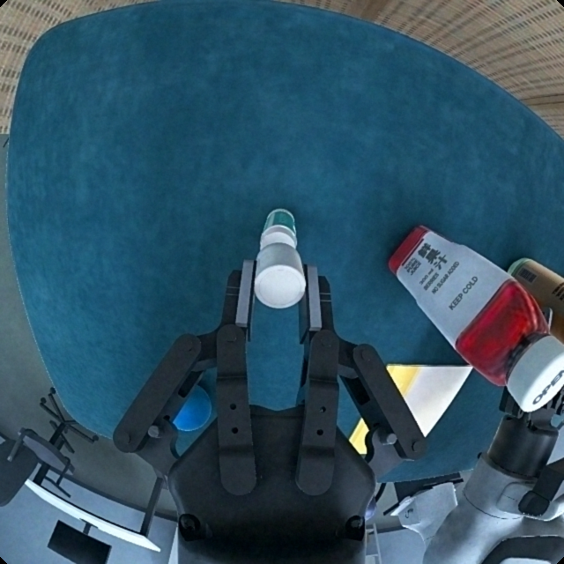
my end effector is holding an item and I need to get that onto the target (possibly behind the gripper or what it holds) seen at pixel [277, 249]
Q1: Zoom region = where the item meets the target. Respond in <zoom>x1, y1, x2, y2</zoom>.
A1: <zoom>230, 200, 330, 300</zoom>
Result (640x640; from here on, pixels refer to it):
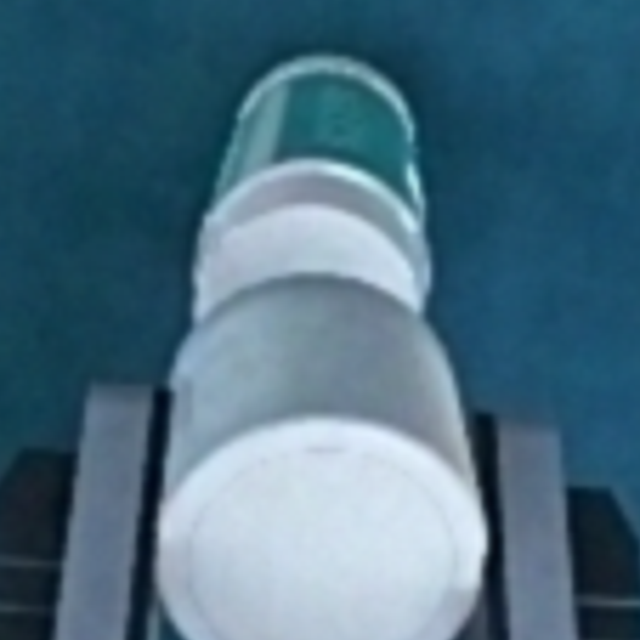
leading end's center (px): [311, 403]
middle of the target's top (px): [307, 315]
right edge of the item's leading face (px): [453, 412]
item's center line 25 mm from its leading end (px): [321, 560]
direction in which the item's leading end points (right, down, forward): [-0.04, -0.53, 0.84]
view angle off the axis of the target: 17°
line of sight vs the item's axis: 28°
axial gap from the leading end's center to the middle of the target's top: 17.7 mm
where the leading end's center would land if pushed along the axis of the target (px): [316, 340]
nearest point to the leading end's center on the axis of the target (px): [300, 376]
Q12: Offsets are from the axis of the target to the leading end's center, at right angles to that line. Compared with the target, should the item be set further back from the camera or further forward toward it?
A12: Further forward
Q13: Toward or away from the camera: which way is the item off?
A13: Away from the camera
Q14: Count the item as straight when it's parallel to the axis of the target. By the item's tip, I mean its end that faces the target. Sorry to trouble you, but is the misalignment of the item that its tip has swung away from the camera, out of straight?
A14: No
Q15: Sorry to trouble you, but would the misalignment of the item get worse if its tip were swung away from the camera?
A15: No
